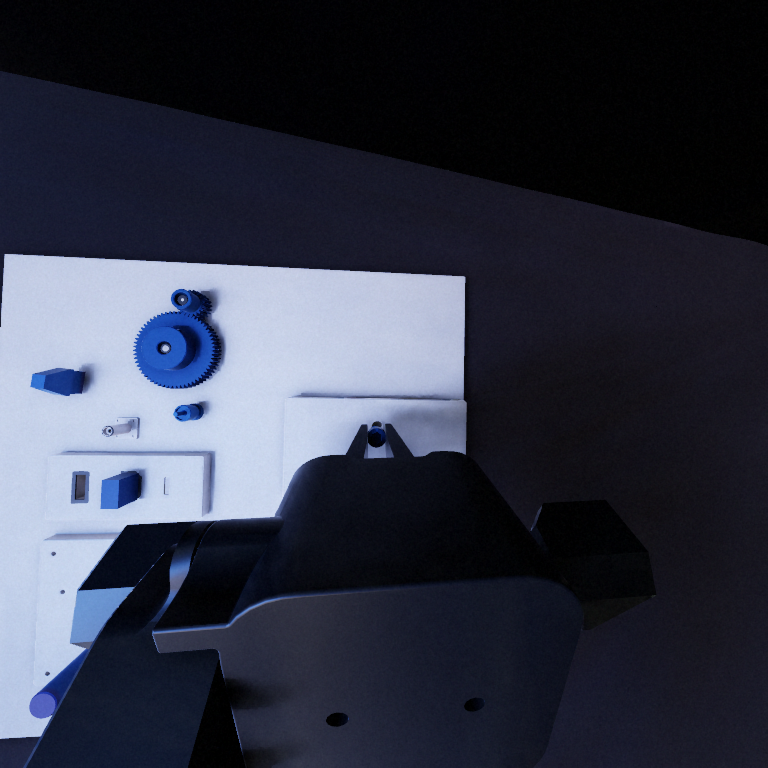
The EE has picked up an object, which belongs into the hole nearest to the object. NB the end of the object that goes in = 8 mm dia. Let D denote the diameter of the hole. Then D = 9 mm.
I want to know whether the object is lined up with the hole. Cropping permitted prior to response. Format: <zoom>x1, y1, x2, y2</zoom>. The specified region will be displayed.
<zoom>320, 370, 420, 470</zoom>
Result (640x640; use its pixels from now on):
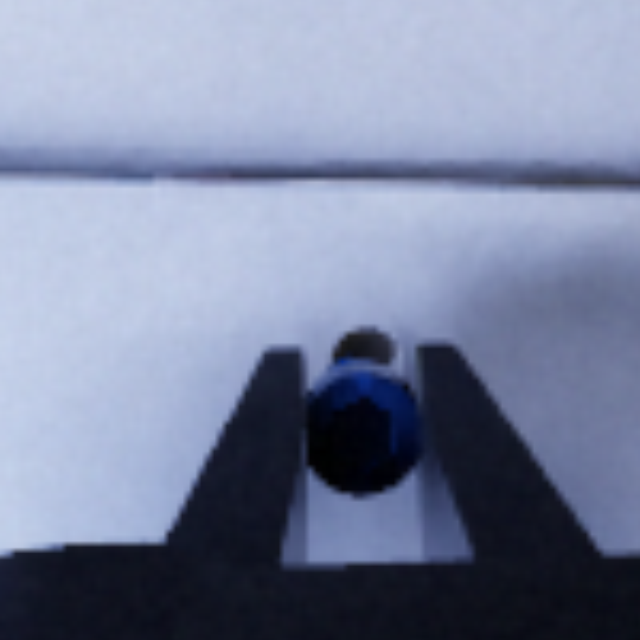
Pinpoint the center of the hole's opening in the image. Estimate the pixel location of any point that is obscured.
[366, 363]
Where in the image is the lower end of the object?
[353, 388]
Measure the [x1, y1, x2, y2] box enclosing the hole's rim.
[331, 328, 401, 398]
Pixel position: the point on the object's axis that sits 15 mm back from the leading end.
[358, 411]
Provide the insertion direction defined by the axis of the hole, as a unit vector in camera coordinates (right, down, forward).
[-0.06, 0.02, 1.00]
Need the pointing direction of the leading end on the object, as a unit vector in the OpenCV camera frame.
[-0.07, 0.02, 1.00]
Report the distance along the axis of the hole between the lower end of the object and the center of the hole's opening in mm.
Can't tell exactly from nearly end-on: about 2 to 24 mm. A side view would settle it.
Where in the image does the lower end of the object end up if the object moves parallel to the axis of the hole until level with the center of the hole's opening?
[350, 368]
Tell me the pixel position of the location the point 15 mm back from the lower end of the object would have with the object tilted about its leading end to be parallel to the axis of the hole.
[356, 410]
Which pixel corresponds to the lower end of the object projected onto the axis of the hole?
[370, 383]
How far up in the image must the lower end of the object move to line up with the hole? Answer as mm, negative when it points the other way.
0.6
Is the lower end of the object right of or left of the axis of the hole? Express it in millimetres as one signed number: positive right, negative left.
-2.1
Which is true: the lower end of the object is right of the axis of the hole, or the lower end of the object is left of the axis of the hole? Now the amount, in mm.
2.1 mm left
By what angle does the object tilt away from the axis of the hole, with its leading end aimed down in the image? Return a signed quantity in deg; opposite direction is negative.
0
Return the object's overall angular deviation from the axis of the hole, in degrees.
1
